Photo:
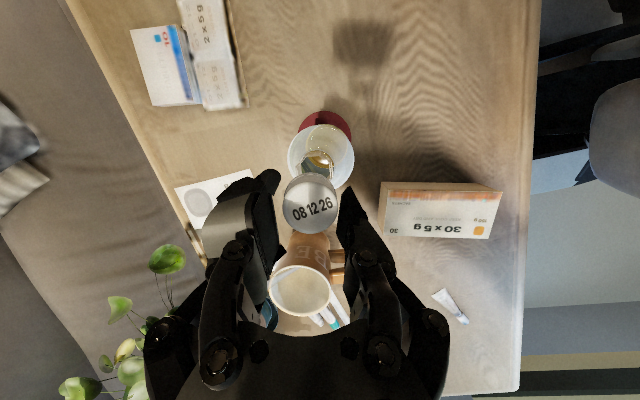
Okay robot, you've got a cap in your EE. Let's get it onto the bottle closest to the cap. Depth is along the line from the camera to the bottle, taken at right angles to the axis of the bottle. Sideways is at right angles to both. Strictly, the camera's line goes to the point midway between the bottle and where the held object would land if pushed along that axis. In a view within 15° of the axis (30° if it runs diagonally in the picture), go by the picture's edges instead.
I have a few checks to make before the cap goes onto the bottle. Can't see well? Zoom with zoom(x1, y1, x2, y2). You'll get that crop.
zoom(260, 120, 360, 220)
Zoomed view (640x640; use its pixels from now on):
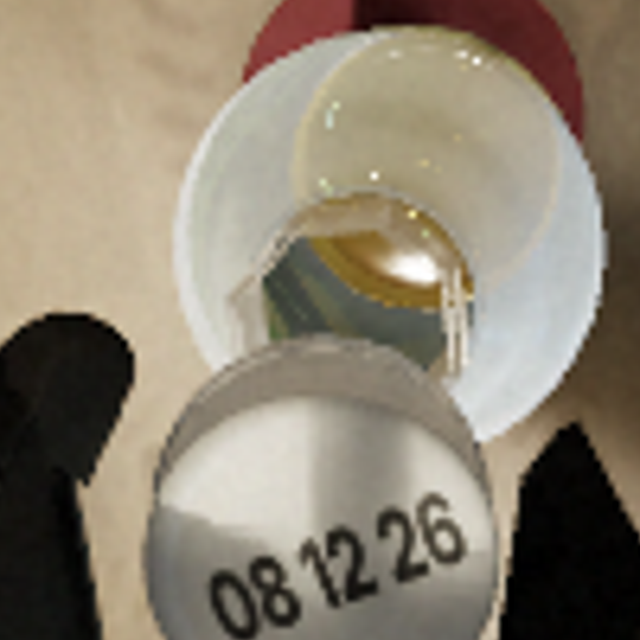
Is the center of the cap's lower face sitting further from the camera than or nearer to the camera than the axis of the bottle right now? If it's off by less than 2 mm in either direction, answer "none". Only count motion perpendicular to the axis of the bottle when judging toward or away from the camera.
Further
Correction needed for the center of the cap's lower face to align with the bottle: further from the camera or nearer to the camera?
Nearer
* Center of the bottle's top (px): (344, 338)
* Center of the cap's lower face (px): (323, 494)
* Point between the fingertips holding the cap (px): (322, 490)
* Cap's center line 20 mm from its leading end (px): (323, 568)
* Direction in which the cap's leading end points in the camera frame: [-0.04, -0.32, 0.94]
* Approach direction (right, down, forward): [0.07, -0.34, 0.94]
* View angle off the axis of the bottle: 13.6°
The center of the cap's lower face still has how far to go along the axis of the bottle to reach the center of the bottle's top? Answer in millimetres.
Can't tell exactly from nearly end-on: probably 9 to 25 mm. A side view would settle it.
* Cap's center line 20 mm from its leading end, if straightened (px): (295, 571)
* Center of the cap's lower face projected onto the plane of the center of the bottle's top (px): (341, 442)
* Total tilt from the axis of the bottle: 6.8°
